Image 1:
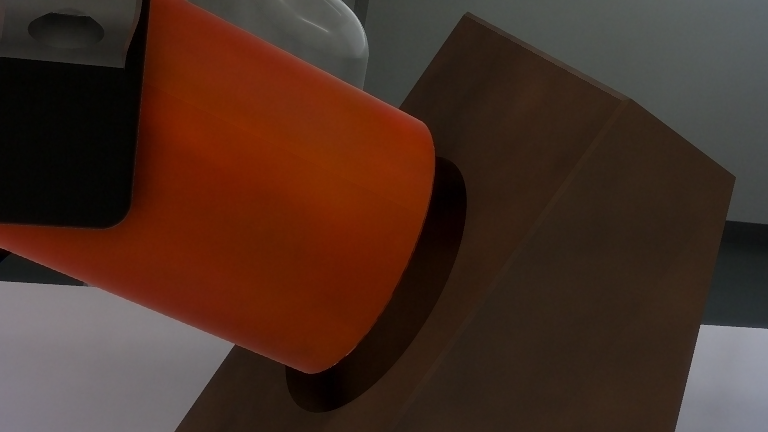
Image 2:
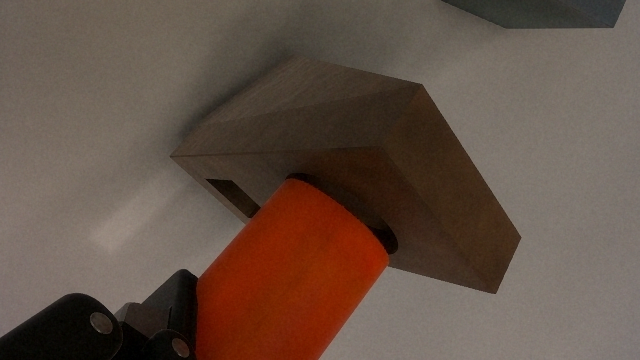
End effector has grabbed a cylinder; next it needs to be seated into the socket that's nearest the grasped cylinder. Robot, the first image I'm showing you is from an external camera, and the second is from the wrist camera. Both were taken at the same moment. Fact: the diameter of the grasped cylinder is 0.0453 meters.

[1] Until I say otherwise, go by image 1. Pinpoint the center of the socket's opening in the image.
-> (371, 280)
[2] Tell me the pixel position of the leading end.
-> (359, 244)
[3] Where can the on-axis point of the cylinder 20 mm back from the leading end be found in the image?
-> (252, 195)
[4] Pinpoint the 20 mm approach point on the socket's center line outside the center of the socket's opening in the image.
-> (272, 222)
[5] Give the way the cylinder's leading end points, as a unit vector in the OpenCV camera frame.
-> [0.84, 0.40, 0.36]
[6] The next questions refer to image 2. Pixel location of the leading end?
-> (335, 222)
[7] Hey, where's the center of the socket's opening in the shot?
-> (339, 215)
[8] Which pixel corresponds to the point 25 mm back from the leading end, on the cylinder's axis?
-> (289, 279)
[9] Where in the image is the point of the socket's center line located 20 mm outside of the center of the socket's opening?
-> (308, 261)
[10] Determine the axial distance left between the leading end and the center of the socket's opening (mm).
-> 4
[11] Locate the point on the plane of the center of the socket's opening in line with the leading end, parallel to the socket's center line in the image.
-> (342, 212)
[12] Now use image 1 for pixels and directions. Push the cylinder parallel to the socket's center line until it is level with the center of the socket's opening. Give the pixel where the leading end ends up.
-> (379, 257)
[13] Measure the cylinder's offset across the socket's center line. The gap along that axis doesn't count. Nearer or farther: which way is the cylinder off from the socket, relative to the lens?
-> Farther
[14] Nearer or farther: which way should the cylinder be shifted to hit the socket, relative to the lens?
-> Nearer
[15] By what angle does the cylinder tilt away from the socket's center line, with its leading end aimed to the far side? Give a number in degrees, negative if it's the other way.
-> -3
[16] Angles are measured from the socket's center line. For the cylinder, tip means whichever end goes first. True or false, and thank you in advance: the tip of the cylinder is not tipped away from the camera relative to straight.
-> True
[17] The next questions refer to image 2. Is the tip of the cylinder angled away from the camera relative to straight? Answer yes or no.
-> no
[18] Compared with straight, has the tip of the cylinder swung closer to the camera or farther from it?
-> closer
